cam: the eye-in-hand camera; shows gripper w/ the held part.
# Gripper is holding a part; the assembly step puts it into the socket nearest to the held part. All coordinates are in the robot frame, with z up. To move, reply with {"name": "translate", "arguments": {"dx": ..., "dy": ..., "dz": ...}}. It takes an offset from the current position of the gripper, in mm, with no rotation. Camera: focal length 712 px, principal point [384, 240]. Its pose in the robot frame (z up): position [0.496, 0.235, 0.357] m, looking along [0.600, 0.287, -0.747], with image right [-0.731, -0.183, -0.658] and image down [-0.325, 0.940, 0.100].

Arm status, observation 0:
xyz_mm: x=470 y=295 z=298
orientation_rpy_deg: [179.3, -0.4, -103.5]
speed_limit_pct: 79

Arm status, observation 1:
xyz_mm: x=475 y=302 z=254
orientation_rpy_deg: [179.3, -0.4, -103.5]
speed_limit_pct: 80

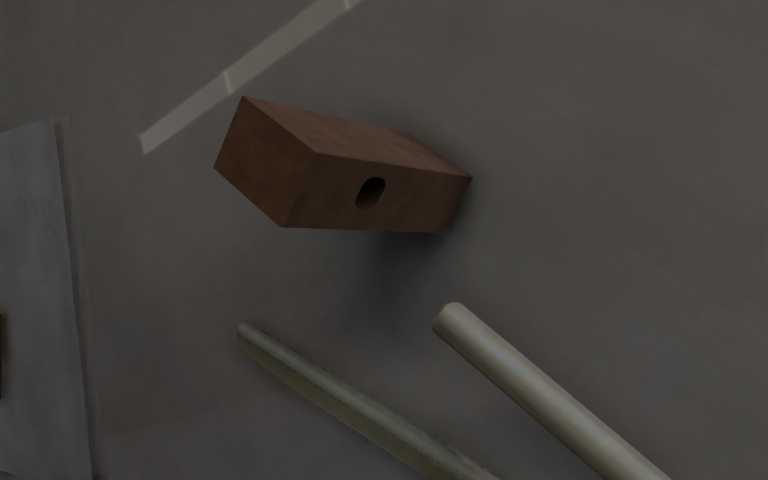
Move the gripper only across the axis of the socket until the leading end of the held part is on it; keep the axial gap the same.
{"name": "translate", "arguments": {"dx": -2, "dy": -8, "dz": -5}}
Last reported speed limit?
80%
